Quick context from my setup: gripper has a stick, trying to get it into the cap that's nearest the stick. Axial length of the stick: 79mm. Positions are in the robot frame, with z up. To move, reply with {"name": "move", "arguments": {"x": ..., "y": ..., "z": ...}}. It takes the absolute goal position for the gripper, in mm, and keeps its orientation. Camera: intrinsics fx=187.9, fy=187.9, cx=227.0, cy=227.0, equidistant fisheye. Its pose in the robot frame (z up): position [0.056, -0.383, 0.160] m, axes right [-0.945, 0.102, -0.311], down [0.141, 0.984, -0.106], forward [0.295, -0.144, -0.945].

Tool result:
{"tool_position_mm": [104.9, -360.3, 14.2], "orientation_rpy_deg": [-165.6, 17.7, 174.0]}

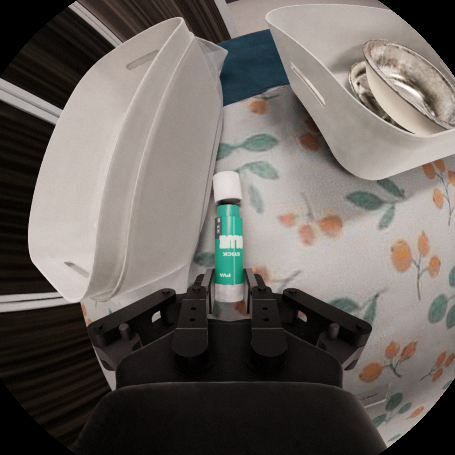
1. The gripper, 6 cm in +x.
{"name": "move", "arguments": {"x": 164.9, "y": -360.3, "z": 14.2}}
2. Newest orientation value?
[-165.6, 17.7, 174.0]
